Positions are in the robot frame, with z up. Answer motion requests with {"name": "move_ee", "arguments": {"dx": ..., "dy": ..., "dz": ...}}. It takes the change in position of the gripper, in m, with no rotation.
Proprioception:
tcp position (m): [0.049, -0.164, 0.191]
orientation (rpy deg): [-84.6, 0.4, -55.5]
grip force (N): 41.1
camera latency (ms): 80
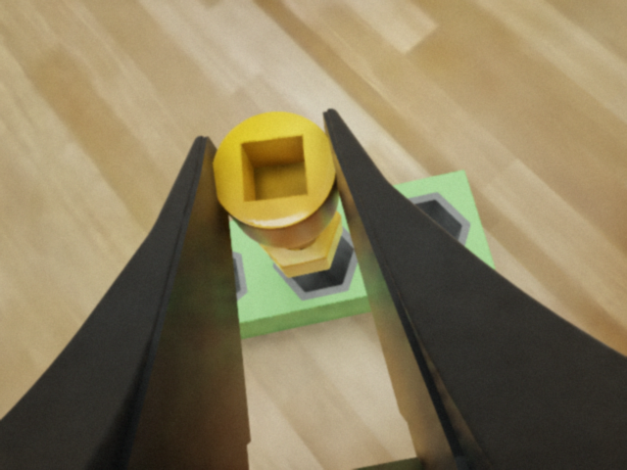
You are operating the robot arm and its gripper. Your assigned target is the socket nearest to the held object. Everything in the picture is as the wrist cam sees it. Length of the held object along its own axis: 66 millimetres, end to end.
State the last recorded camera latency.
80 ms

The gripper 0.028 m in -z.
{"name": "move_ee", "arguments": {"dx": 0.000, "dy": 0.000, "dz": -0.028}}
